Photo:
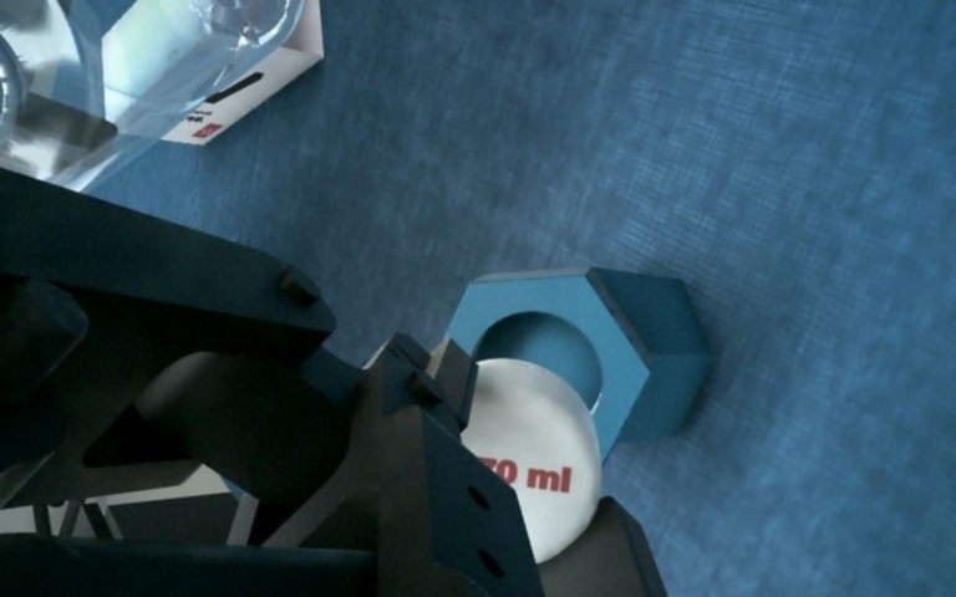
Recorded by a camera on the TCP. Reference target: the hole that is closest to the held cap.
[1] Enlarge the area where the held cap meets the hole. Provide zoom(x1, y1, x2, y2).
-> zoom(340, 197, 740, 597)
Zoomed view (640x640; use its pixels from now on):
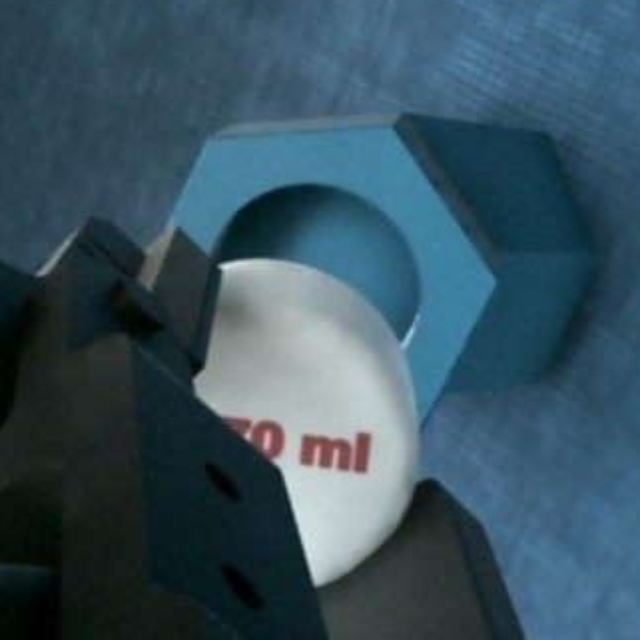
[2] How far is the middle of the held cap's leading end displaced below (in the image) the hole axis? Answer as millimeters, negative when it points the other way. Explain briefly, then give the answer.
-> Leading end at [270, 392], hole at [311, 289]
Gap along the axis ≈ 65.8 mm
Pushed straight in, it lands at [329, 281]
Its miss has a component of 8.9 px up in the image
Scale that way ≈ 6.1 px/mm
Offset = 8.9 / 6.1 = 1.5 mm
Answer: -1.5
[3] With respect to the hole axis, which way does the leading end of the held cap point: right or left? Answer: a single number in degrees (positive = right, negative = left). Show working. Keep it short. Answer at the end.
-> Leading end at [270, 392]
10 mm back along its center line: [264, 428]
If it were straight, that would be at [256, 417]
The difference has a component of 8.3 px right
At about 9.32 px/mm, that's 8.3 / 9.32 = 0.9 mm
Its rear end leans asin(0.9 / 10) = 5° that way, so its leading end points left
Answer: -5
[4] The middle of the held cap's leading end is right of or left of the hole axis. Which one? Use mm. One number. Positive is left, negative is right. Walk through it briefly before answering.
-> Leading end at [270, 392], hole at [311, 289]
Gap along the axis ≈ 65.8 mm
Pushed straight in, it lands at [329, 281]
Its miss has a component of 18.1 px right
Scale that way ≈ 6.19 px/mm
Offset = 18.1 / 6.19 = 2.9 mm
Answer: -2.9
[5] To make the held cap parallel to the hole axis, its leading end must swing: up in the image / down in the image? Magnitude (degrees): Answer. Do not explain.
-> 7 deg down
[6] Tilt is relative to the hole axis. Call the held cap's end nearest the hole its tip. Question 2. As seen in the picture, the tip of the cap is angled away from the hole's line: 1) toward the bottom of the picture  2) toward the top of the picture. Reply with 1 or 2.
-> 2
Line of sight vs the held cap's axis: 23 deg
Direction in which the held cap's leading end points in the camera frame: [0.09, -0.23, 0.97]
